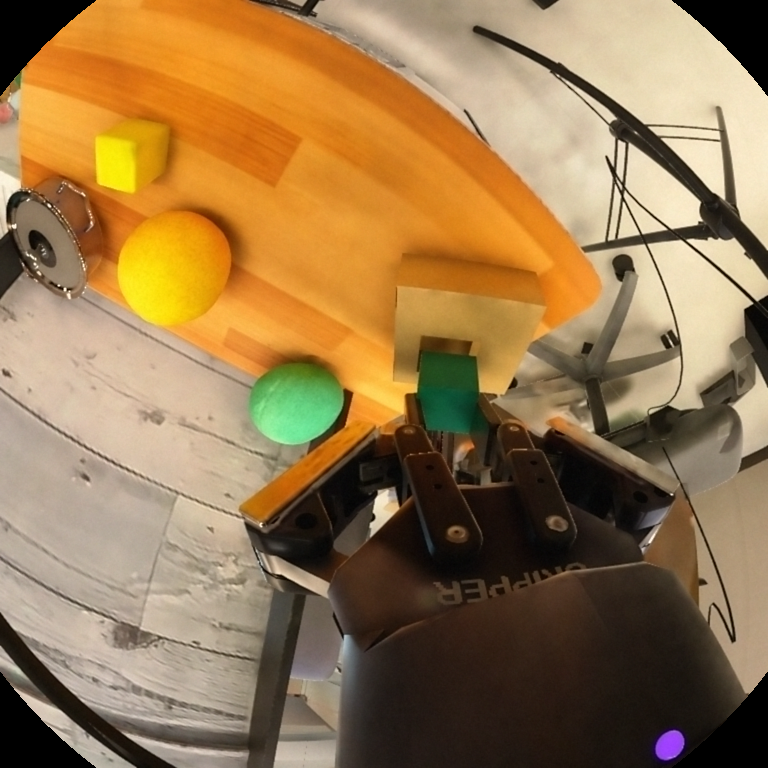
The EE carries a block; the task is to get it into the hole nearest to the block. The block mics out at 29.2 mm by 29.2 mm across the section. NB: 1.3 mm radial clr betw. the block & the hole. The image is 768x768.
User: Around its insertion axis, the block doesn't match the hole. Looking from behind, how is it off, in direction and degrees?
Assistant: Counter-clockwise by 3°

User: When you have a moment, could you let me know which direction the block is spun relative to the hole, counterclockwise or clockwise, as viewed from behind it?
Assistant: Counterclockwise

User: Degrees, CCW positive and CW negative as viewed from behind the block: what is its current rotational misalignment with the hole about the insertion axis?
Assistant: 3°

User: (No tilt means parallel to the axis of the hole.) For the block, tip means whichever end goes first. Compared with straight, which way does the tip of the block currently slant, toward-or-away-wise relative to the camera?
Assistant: Away from the camera

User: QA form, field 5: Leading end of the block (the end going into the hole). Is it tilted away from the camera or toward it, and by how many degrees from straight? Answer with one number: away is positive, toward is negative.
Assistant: 15°

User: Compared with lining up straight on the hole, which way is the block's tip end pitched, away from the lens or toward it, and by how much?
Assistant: Away from the lens, 15°

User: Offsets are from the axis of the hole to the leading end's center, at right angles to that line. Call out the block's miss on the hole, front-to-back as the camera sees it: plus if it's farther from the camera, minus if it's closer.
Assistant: +5.4 mm
